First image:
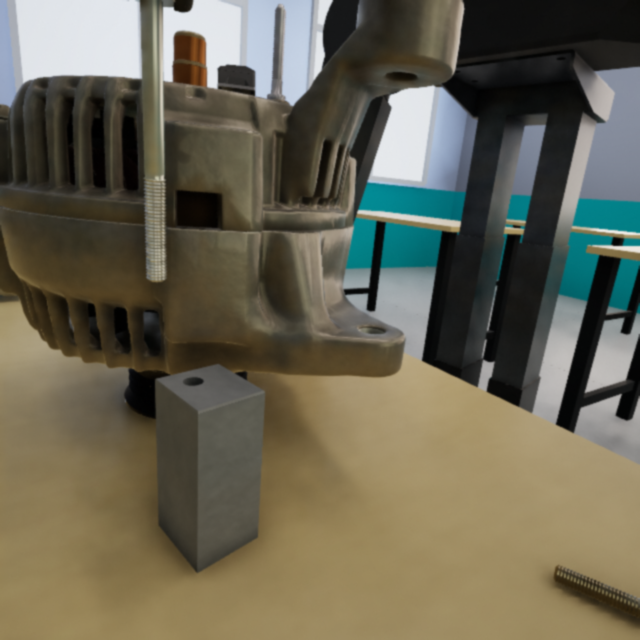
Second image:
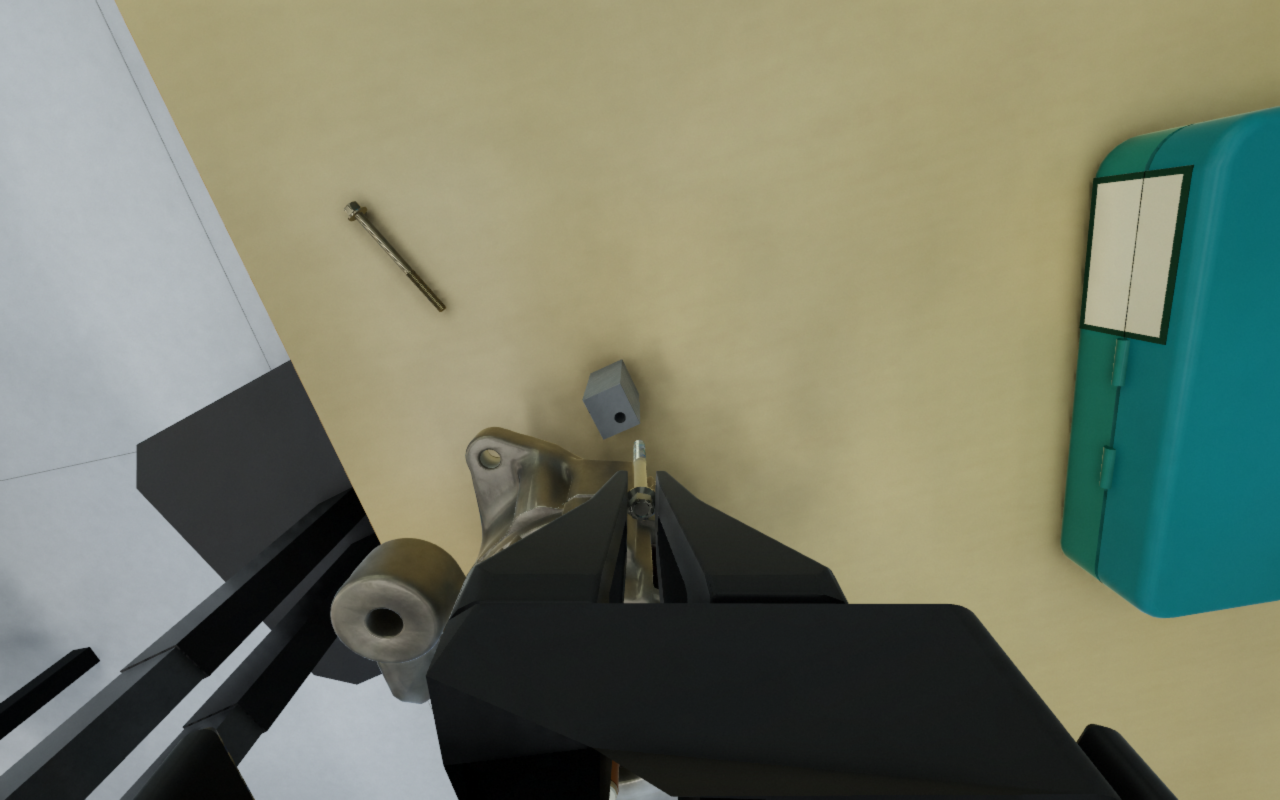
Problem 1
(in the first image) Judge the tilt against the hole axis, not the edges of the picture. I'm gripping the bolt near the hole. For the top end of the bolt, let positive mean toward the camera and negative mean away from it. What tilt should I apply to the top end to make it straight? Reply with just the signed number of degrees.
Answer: -7
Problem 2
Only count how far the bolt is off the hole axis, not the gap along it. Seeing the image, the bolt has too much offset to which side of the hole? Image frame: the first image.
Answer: The left
